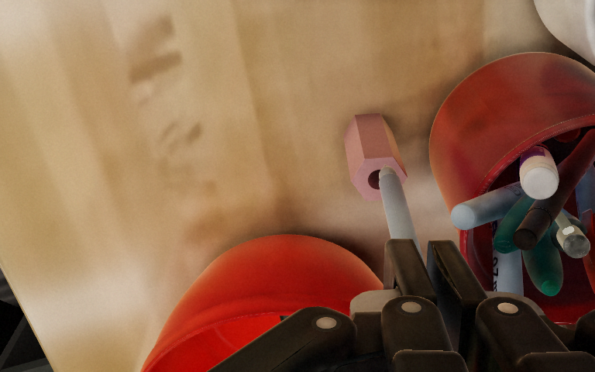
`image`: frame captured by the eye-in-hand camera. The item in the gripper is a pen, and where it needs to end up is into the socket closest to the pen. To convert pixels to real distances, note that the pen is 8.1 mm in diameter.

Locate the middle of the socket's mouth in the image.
(379, 179)

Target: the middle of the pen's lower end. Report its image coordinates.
(385, 164)

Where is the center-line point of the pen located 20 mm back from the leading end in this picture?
(391, 190)

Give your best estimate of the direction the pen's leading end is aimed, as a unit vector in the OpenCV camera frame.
[0.01, -0.50, 0.87]

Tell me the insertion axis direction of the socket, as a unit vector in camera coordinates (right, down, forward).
[0.00, -0.50, 0.87]

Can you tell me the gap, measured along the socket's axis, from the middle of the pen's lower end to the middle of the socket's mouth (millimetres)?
3.7

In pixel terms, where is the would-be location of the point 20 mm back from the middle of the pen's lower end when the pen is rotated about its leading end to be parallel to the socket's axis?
(392, 190)

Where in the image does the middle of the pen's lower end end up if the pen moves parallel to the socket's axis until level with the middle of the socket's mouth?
(383, 160)

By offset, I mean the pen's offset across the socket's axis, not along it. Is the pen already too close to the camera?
Yes

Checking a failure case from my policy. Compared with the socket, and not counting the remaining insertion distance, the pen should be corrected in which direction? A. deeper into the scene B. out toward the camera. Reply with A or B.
A

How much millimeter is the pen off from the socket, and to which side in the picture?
3.7 mm to the right

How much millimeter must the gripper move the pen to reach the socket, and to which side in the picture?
3.7 mm to the left

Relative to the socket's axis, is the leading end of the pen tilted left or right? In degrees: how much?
1° right
